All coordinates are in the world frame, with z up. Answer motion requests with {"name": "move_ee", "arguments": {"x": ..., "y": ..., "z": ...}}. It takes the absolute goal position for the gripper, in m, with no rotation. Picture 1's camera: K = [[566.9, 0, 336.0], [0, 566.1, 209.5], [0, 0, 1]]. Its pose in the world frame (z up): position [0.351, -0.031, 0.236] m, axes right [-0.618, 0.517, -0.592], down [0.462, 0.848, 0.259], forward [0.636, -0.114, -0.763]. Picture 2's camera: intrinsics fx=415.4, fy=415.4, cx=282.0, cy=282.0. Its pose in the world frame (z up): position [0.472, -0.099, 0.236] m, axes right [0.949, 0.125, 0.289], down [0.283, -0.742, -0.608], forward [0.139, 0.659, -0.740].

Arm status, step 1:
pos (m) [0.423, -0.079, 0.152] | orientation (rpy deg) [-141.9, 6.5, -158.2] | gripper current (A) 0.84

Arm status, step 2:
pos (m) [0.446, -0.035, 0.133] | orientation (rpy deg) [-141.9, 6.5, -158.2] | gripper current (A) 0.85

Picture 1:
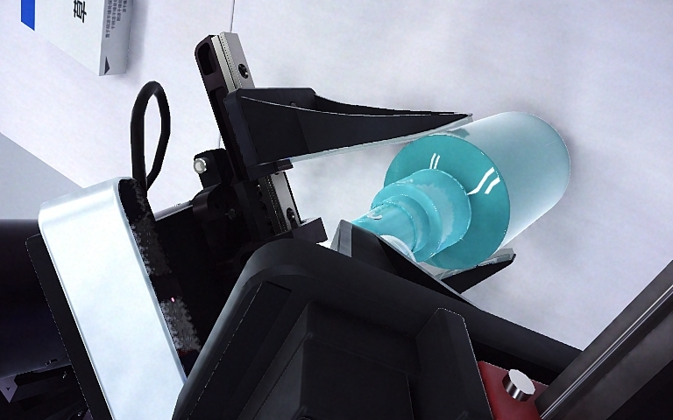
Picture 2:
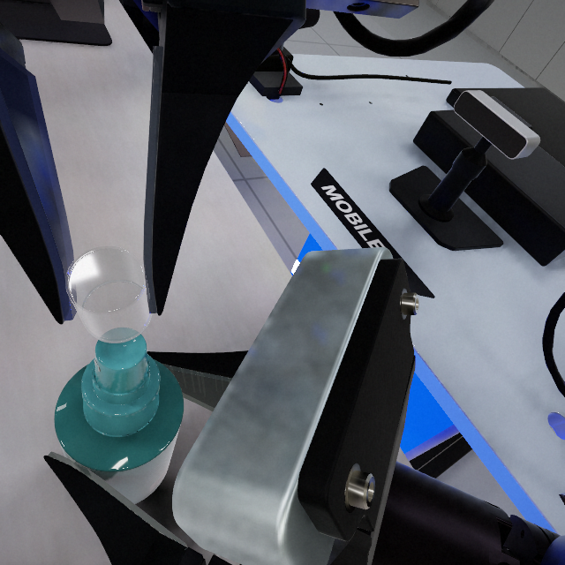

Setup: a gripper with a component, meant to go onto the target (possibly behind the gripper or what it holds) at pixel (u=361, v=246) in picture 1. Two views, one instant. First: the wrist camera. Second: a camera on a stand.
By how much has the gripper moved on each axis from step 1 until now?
[0.023, 0.044, -0.019]
